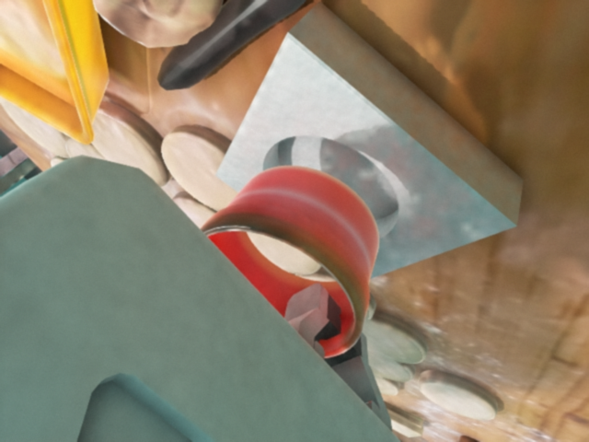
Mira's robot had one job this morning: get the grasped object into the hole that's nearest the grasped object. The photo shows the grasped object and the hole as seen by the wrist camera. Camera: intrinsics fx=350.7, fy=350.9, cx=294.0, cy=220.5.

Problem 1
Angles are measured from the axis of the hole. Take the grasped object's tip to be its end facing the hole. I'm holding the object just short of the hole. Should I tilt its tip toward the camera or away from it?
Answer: Toward the camera.
